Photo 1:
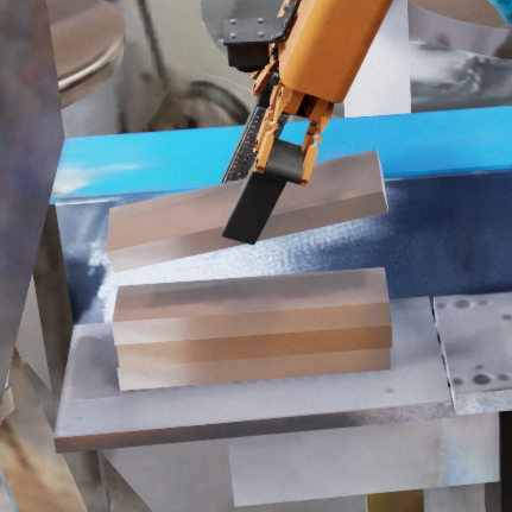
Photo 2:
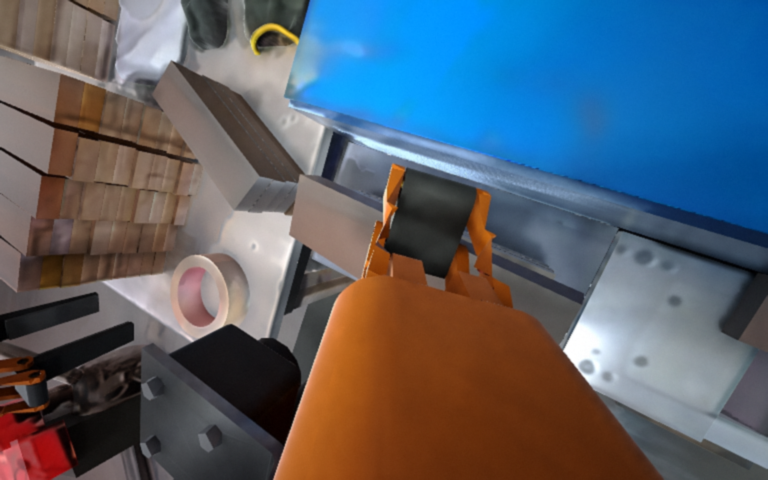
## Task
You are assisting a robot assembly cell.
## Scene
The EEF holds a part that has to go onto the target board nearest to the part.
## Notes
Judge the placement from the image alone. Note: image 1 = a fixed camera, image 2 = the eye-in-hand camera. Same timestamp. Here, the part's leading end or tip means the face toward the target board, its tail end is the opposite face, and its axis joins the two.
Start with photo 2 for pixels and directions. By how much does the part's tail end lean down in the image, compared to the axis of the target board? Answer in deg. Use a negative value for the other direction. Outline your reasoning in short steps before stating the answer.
Leading end at (407, 254)
10 mm back along its center line: (399, 257)
If it were straight, that would be at (402, 256)
The difference has a component of 0.3 px down in the image
At about 1.74 px/mm, that's 0.3 / 1.74 = 0.2 mm
Its tail end leans asin(0.2 / 10) = 1° that way, so its leading end points up in the image
Answer: +1
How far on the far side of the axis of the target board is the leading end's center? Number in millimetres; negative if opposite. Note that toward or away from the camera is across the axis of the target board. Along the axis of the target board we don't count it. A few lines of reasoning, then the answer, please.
Photo 2: leading end at (407, 254), target board at (423, 252)
Photo 1: leading end at (250, 220), target board at (252, 293)
Let g be the gap along the axis, d the offset away from photo 2's camera, and s the offset downward in photo 2
s ≈ -1.0 mm
In photo 2 it looks 9.3 mm out along the axis: 0.27 g + 0.96 d + 0.01 s = 9.3
In photo 1 it looks 46.1 mm out along the axis: 0.86 g - 0.29 d - 0.42 s = 46.1
Solving: g = 51.5 mm, d = -4.8 mm
Answer: -4.8
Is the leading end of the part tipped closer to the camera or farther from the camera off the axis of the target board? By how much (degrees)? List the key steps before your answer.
Leading end at (407, 254)
10 mm back along its center line: (399, 257)
If it were straight, that would be at (402, 256)
The difference has a component of 3.9 px farther from the camera
At about 1.63 px/mm, that's 3.9 / 1.63 = 2.4 mm
Its tail end leans asin(2.4 / 10) = 14° that way, so its leading end points closer to the camera
Answer: closer, 14°
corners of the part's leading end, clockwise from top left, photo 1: (117, 229), (382, 170), (388, 212), (114, 273)
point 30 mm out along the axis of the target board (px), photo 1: (248, 253)
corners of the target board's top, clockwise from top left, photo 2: (340, 185), (556, 274), (526, 334), (323, 235)
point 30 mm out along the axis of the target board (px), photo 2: (411, 255)
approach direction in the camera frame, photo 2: [0.38, -0.04, 0.92]
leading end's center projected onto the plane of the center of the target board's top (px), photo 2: (428, 249)
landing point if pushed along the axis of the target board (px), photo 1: (256, 290)
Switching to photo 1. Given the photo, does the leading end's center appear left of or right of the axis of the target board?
right
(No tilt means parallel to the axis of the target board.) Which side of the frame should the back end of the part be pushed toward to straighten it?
Right
